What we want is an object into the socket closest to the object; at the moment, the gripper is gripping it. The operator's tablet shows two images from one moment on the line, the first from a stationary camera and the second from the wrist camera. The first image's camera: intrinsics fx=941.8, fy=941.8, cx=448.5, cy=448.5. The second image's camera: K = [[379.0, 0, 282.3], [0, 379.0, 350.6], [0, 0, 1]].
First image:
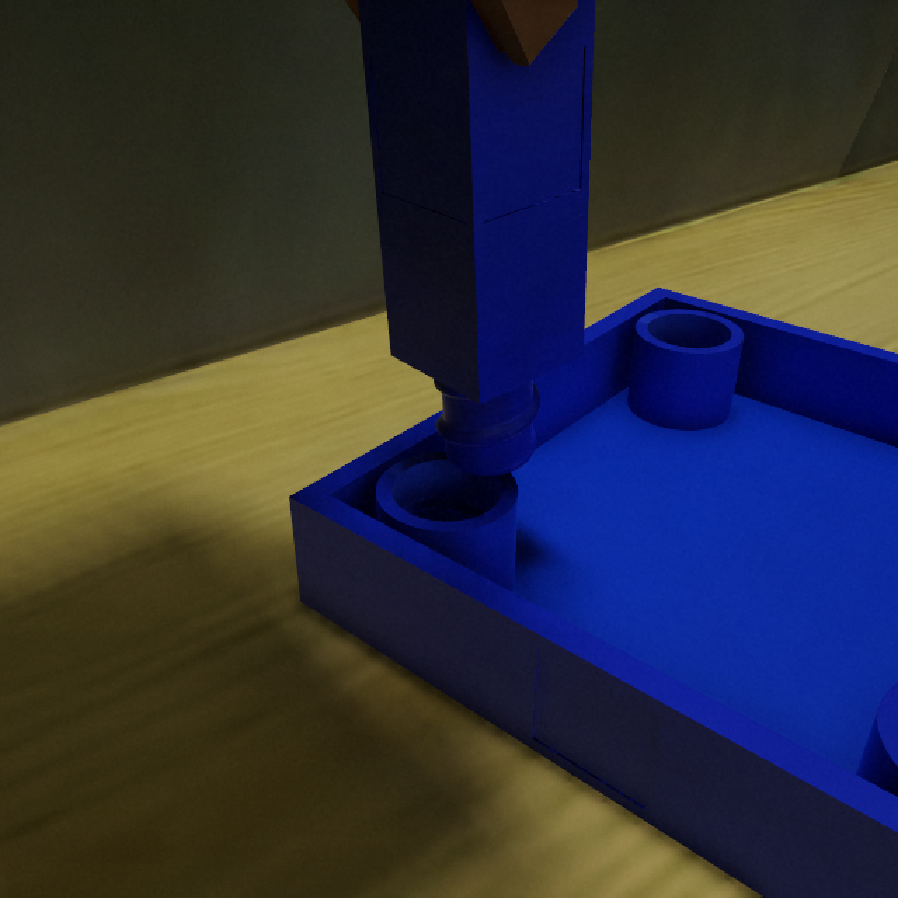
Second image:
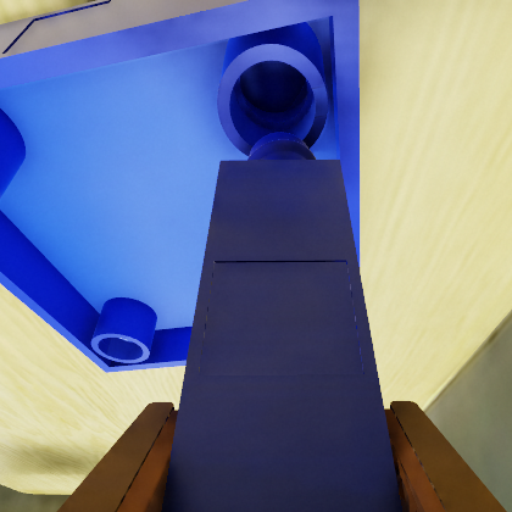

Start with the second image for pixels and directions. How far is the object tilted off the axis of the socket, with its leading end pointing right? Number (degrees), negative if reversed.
-0.4

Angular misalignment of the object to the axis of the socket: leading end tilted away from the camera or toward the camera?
away

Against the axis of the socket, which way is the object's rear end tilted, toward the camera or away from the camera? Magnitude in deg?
toward, 3.2°

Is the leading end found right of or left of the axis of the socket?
right

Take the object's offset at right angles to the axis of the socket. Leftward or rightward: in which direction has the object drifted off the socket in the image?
Rightward

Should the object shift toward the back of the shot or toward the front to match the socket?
Toward the front
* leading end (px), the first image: x=490, y=452
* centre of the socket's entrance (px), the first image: x=447, y=488
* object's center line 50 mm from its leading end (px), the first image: x=483, y=244
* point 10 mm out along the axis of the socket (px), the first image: x=447, y=450
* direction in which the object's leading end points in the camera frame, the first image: [0.05, 0.84, 0.55]
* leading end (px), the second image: x=279, y=164
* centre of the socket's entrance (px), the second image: x=272, y=110
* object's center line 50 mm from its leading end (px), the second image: x=280, y=276
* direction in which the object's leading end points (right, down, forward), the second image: [-0.01, -0.82, 0.58]
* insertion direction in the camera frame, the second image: [0.00, -0.85, 0.53]
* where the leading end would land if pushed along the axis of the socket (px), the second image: x=280, y=159
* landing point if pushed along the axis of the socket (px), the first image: x=489, y=462

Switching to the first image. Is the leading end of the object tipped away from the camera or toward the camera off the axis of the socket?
away

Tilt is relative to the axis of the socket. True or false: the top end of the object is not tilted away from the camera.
True
